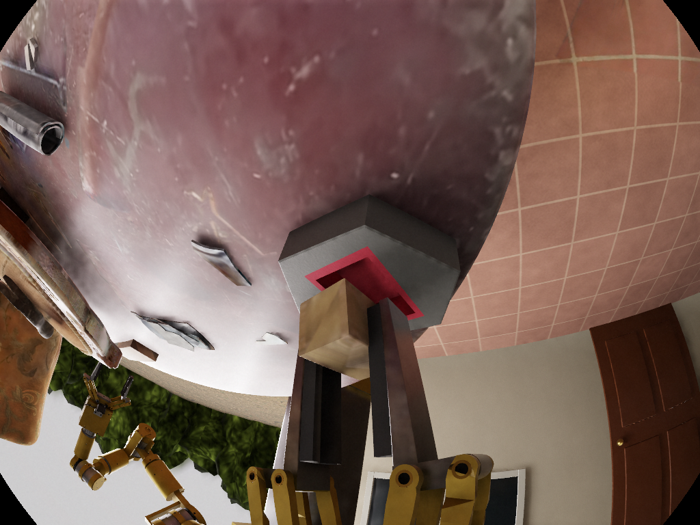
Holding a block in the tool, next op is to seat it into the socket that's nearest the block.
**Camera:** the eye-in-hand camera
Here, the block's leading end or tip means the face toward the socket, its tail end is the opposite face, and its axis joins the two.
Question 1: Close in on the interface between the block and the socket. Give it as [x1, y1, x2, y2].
[210, 170, 450, 410]
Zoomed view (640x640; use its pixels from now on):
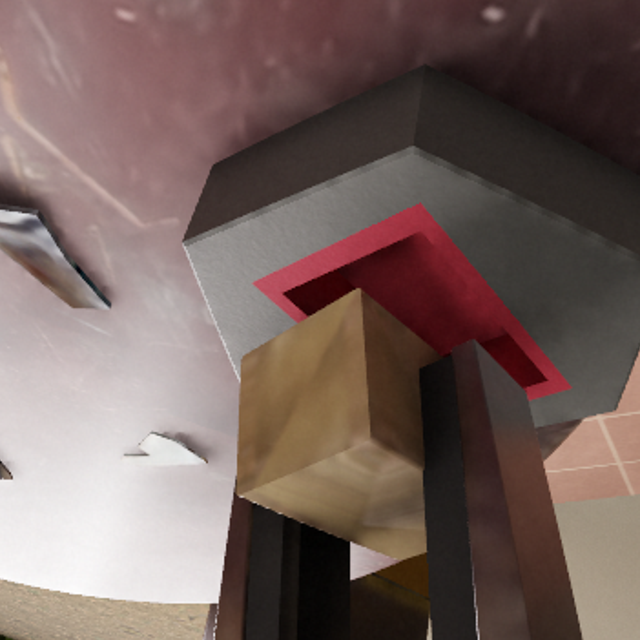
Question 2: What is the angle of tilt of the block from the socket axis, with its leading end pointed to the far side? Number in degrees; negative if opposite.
1.4
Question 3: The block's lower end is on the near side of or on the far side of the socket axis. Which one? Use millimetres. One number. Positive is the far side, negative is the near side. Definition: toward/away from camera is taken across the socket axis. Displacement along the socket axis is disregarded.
-3.5
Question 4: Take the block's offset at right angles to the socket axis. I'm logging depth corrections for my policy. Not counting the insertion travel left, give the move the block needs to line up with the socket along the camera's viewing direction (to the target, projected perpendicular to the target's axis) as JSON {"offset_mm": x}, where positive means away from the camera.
{"offset_mm": 3.5}
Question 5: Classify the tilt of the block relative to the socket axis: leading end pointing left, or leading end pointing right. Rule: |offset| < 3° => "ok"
Left
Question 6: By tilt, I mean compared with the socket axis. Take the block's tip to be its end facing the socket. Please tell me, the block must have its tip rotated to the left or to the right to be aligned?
To the right.
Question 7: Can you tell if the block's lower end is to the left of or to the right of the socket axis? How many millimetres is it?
8.1 mm left
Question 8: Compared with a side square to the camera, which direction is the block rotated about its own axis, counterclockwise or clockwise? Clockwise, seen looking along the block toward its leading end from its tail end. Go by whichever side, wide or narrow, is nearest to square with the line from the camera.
Counterclockwise
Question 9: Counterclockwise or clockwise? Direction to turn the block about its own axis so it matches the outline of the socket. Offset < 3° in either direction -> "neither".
neither
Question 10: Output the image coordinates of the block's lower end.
(376, 380)
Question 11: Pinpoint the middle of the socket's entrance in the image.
(421, 340)
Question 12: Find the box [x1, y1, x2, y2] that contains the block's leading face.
[252, 286, 489, 446]
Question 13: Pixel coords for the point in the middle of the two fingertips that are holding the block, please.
(380, 422)
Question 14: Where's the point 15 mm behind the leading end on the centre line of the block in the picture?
(381, 447)
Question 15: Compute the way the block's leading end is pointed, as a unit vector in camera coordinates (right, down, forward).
[-0.06, -0.75, 0.66]
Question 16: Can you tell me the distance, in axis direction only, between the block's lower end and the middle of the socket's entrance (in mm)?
13.3
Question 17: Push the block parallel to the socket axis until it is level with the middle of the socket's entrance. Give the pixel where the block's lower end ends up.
(385, 325)
